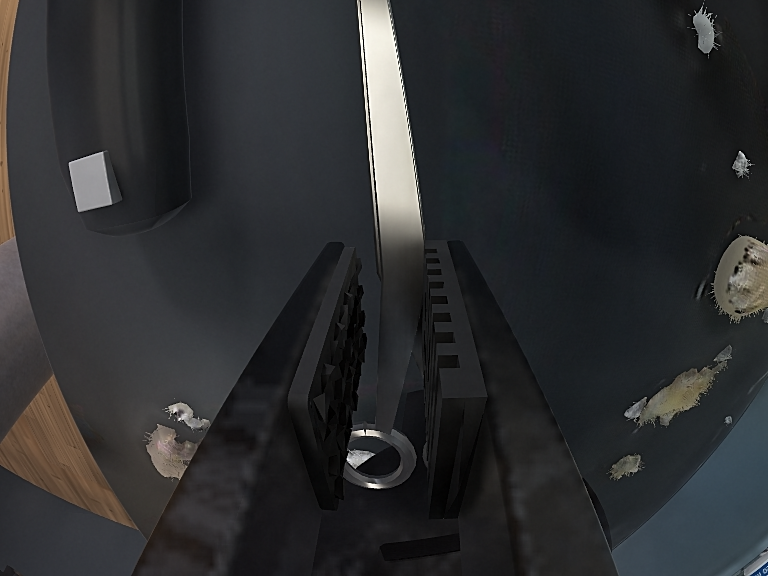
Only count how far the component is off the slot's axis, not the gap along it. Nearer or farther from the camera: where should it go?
nearer
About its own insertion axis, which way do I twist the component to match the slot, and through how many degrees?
Counterclockwise, through 6.3 degrees.
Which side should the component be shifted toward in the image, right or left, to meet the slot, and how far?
Right, 13 mm
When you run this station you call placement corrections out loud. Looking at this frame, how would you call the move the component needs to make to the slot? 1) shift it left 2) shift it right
2
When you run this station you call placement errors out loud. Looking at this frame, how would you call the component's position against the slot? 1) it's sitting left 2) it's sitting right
1
